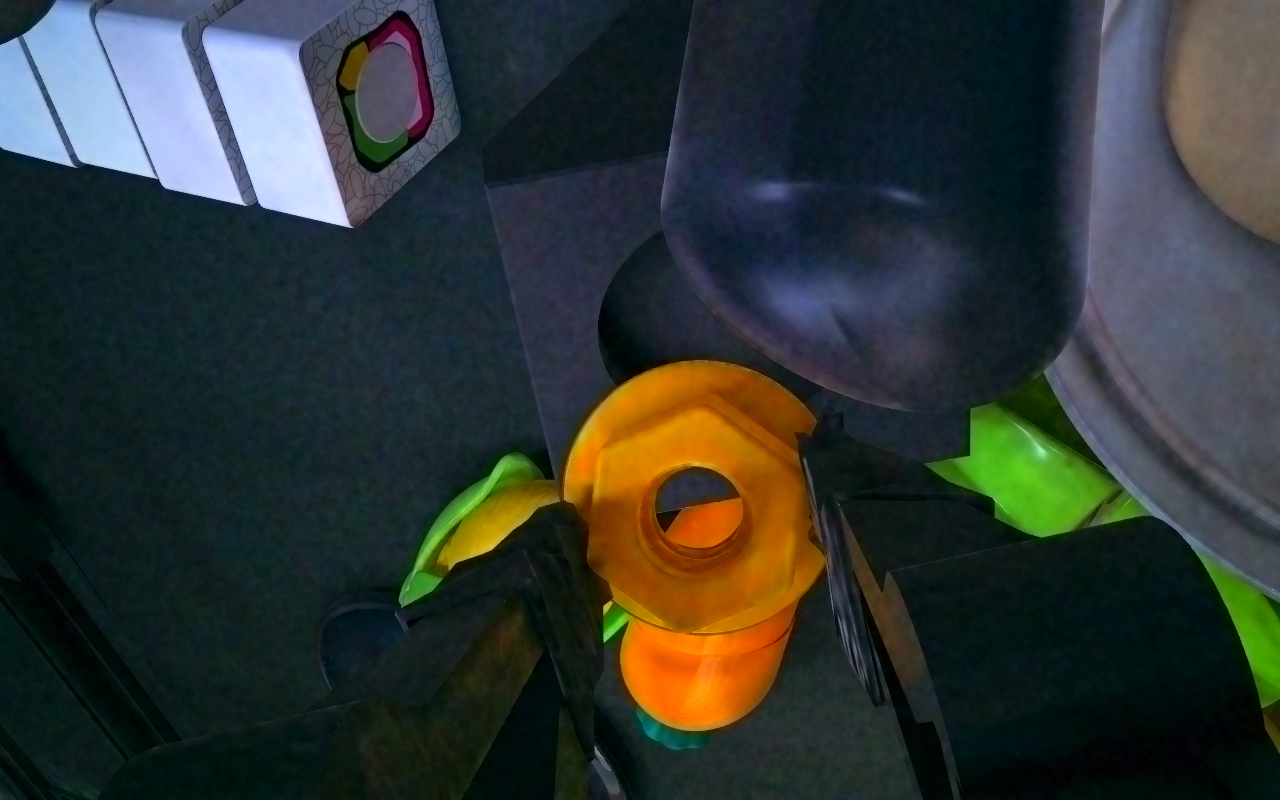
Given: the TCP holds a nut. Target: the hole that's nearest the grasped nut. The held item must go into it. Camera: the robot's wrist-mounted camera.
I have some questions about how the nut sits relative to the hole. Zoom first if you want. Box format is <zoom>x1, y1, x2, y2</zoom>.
<zoom>300, 20, 1020, 740</zoom>
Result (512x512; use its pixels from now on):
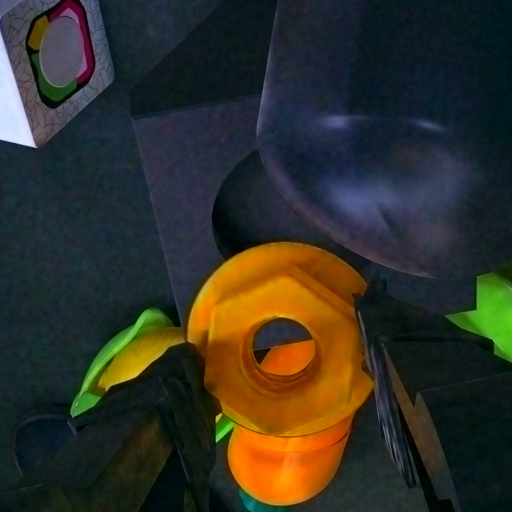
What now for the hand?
Swing the nut's tail end 5° right and 31° to the far side, pivoting on its leading end. Shift the nut 9.3 mm right and 5.1 mm to the near side. Then push it straight in.
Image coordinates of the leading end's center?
[285, 340]
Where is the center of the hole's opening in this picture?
[306, 216]
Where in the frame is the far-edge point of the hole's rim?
[323, 288]
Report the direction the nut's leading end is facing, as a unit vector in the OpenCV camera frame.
[0.11, -0.14, 0.98]
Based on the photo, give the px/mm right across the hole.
5.2
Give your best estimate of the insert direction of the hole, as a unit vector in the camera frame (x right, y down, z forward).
[-0.11, -0.60, 0.80]
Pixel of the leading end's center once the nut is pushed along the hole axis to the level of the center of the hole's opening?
[264, 249]
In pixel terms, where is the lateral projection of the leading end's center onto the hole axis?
[332, 305]
